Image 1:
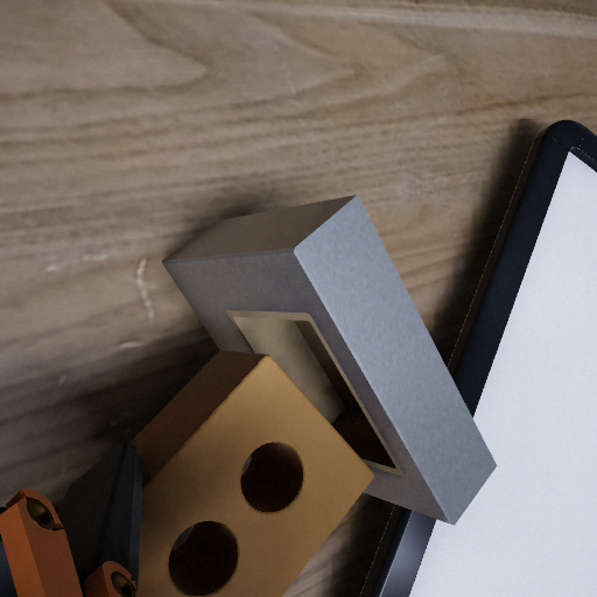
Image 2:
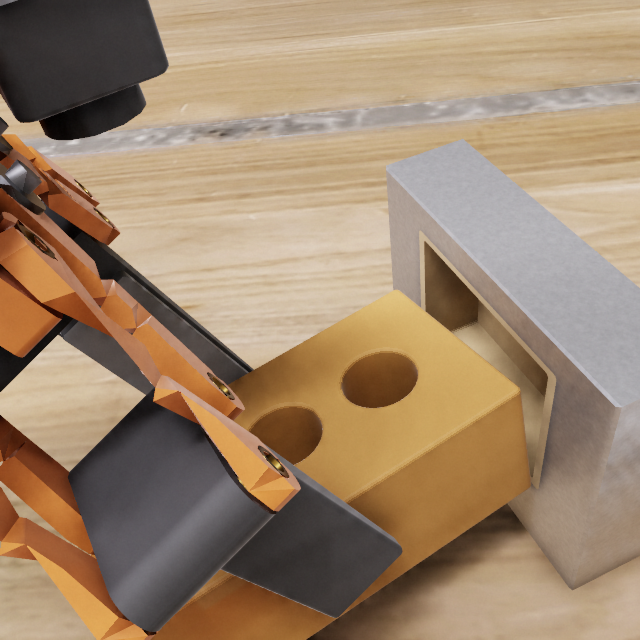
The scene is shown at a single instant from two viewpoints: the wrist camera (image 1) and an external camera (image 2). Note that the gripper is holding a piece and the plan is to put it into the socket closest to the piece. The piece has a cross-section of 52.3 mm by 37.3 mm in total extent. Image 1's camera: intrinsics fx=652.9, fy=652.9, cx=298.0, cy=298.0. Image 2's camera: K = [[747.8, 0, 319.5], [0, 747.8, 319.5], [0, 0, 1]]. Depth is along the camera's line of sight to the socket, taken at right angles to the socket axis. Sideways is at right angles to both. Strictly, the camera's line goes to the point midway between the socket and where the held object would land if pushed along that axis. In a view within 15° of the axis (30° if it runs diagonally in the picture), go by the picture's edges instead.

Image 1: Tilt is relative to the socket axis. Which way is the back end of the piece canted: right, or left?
It's canted right.
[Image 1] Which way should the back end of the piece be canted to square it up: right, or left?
It should be canted left.
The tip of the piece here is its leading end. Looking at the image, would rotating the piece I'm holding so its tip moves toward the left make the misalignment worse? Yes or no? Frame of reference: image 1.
Yes
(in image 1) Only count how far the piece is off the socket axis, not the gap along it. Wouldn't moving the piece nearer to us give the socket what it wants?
Yes
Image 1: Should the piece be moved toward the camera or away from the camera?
toward the camera
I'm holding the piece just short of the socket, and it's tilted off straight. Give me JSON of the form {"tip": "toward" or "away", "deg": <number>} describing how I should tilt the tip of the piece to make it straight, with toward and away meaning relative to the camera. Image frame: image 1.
{"tip": "away", "deg": 7}
